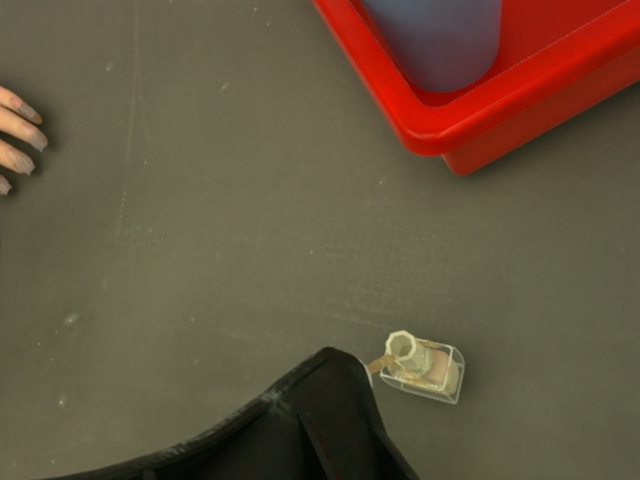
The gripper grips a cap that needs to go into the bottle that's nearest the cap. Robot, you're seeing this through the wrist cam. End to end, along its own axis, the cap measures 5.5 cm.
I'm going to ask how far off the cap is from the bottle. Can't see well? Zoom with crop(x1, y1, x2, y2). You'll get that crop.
crop(340, 290, 440, 390)
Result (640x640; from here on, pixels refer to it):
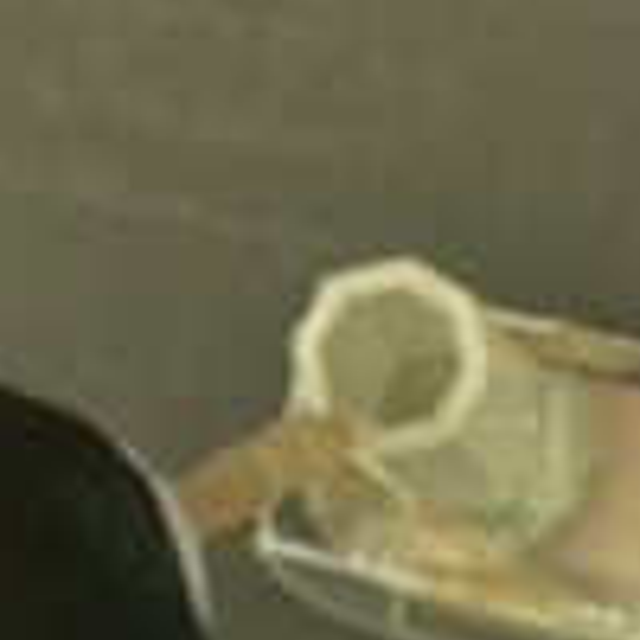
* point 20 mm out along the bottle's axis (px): (302, 268)
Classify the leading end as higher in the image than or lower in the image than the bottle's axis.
lower
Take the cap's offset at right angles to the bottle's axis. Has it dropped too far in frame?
Yes
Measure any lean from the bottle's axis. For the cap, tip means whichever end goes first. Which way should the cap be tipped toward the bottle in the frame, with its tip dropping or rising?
dropping
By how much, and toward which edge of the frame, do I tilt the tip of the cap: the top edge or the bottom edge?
24.4° toward the bottom edge
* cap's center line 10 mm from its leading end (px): (248, 478)
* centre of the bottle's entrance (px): (390, 357)
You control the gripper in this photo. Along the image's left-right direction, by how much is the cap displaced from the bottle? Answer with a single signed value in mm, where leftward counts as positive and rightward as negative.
+2.6 mm
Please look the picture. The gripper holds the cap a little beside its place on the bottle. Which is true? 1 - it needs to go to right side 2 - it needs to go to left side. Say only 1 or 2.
1
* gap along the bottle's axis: 2.5 mm
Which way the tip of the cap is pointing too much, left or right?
It points too much to the right.
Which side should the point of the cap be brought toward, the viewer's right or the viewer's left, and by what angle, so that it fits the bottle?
The viewer's left, 17.4°
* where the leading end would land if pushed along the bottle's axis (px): (349, 438)
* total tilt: 30.6 deg
